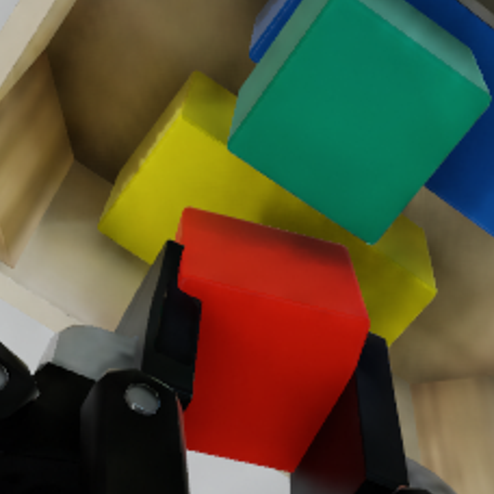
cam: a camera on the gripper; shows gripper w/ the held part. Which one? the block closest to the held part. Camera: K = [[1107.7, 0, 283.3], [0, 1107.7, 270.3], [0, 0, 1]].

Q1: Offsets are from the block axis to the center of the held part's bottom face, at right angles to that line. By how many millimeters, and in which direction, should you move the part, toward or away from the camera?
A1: 1.5 mm away from the camera

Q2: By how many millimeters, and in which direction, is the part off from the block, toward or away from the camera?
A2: 1.5 mm toward the camera

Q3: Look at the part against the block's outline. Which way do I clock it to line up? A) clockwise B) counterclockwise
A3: A

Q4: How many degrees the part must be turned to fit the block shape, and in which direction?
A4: 19.9° clockwise

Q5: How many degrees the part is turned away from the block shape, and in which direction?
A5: 19.9° counterclockwise

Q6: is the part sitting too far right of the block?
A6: no

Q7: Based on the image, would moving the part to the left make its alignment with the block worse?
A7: Yes

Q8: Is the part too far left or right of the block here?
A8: left

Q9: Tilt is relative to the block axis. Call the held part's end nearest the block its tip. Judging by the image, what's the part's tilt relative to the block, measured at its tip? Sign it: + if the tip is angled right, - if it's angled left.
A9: -5.2°

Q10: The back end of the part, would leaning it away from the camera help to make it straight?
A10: Yes

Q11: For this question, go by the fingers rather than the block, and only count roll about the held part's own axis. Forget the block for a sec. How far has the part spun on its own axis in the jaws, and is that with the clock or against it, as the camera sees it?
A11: 11.9 degrees against the clock

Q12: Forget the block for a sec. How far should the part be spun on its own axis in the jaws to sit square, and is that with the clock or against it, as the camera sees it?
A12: 11.9 degrees with the clock
